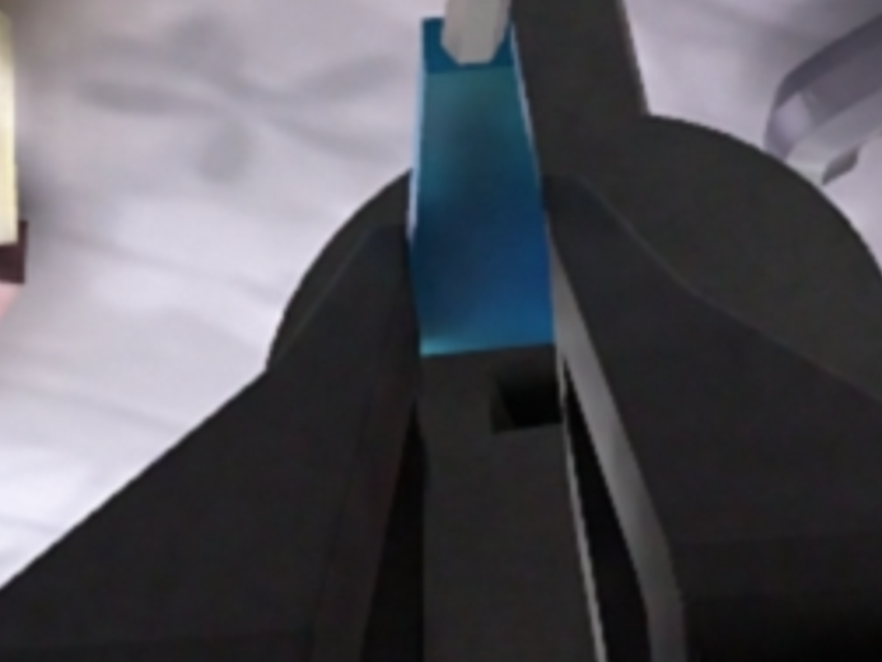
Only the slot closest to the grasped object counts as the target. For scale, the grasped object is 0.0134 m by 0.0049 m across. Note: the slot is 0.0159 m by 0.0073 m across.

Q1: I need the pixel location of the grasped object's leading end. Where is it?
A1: [484, 327]
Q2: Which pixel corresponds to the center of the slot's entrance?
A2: [570, 385]
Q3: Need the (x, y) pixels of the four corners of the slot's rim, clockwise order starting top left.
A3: [485, 363], [650, 338], [659, 408], [491, 433]
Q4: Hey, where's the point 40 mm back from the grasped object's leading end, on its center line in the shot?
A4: [474, 39]
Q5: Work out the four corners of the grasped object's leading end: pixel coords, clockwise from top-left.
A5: [403, 305], [562, 298], [567, 350], [404, 356]
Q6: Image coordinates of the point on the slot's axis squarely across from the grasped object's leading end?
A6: [510, 237]
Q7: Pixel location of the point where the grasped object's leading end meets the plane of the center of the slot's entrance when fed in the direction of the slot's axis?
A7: [548, 470]
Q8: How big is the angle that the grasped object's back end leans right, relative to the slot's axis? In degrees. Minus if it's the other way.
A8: 11
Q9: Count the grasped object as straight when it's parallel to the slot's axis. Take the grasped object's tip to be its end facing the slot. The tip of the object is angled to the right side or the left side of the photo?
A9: It is angled to the left side.
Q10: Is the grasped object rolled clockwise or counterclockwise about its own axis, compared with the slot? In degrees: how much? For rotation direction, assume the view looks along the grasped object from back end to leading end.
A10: clockwise, 1°
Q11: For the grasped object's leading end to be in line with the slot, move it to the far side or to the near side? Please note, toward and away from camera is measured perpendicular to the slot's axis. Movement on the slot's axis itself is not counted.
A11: far side
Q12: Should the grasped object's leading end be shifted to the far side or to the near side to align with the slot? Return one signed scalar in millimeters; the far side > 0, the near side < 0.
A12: 7
